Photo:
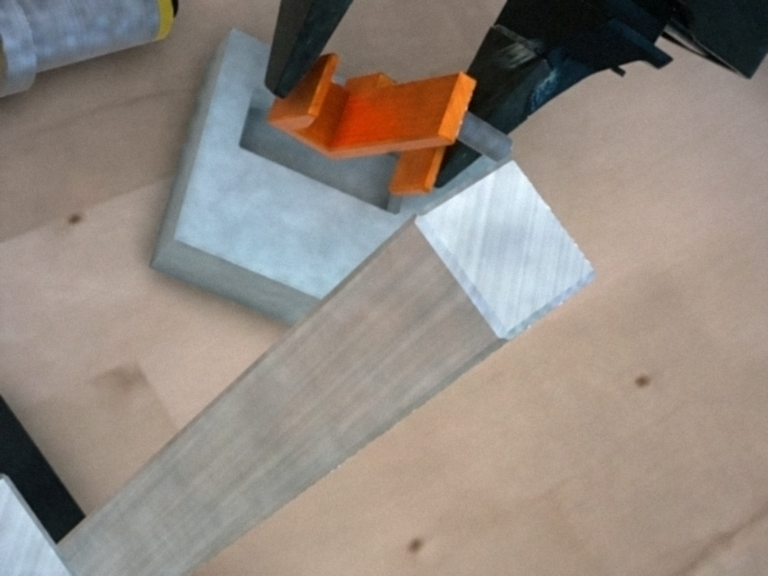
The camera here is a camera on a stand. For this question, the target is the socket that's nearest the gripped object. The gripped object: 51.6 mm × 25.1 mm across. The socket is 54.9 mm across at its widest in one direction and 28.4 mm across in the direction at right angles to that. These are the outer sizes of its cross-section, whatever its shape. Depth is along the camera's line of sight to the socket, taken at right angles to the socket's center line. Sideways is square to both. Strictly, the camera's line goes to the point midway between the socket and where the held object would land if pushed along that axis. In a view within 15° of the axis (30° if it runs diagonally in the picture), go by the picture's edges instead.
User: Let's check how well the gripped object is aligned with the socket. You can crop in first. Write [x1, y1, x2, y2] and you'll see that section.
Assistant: [150, 0, 550, 400]
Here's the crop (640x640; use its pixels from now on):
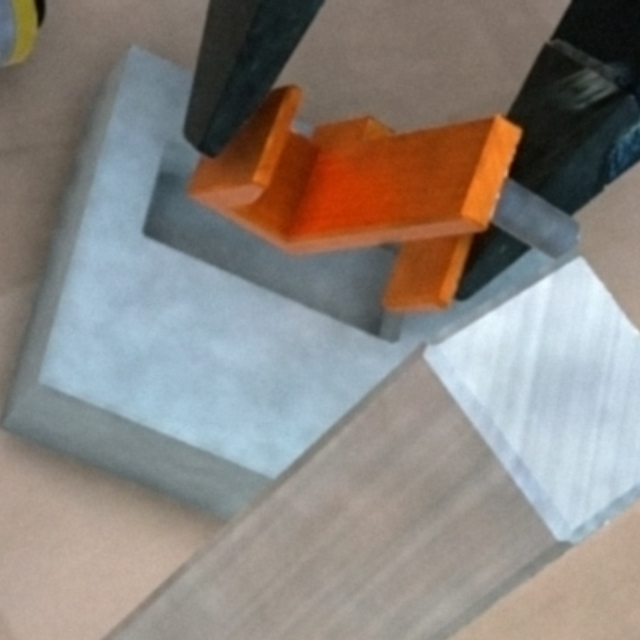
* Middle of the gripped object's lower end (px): [315, 197]
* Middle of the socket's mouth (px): [285, 231]
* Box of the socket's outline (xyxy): [146, 142, 421, 341]
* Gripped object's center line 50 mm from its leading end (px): [472, 172]
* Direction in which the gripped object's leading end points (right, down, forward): [-0.56, 0.01, 0.83]
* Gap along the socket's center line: 13.0 mm
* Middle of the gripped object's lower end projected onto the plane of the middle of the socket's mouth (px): [285, 229]
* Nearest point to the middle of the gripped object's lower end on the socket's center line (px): [314, 199]
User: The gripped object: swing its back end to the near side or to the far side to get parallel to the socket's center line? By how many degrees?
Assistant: Far side, 12°
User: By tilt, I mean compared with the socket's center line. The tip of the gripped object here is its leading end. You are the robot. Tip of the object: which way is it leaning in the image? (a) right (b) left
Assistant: b
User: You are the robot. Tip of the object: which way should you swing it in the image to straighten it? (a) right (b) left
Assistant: a
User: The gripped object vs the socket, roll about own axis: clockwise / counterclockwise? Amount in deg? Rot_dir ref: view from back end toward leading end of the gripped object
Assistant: Counterclockwise, 1°
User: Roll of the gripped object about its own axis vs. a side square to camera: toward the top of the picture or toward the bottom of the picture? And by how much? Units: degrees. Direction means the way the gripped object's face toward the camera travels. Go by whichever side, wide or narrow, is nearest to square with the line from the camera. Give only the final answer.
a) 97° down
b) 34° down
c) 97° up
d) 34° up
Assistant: d
